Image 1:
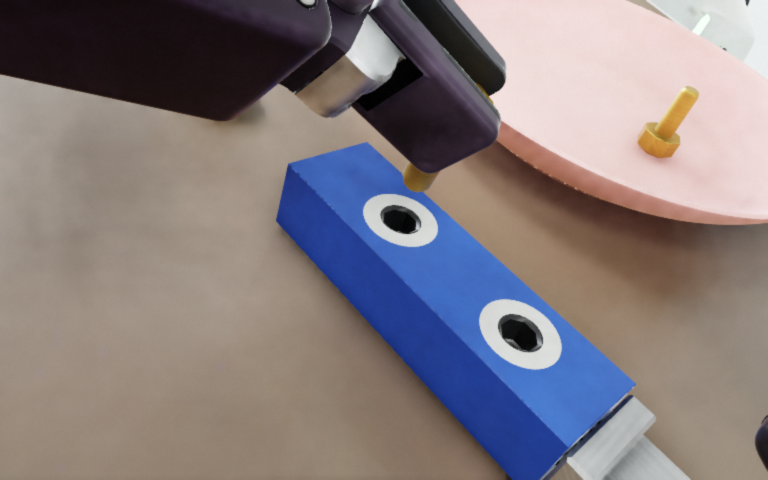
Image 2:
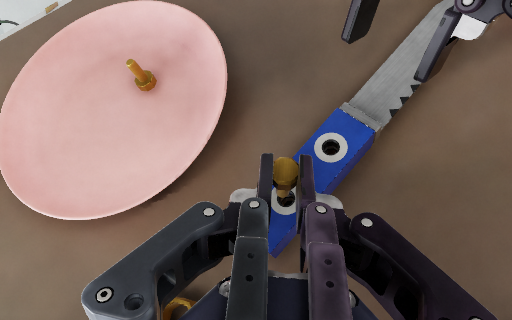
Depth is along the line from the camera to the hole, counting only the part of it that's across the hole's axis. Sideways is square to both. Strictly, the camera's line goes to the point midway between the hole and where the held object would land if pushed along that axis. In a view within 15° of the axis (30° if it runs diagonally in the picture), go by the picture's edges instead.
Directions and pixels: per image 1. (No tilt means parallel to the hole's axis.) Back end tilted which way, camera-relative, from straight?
Toward the camera.

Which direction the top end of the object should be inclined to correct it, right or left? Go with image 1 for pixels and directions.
It should be inclined to the left.

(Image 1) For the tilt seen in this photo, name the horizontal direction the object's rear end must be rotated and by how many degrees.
Left, 7°
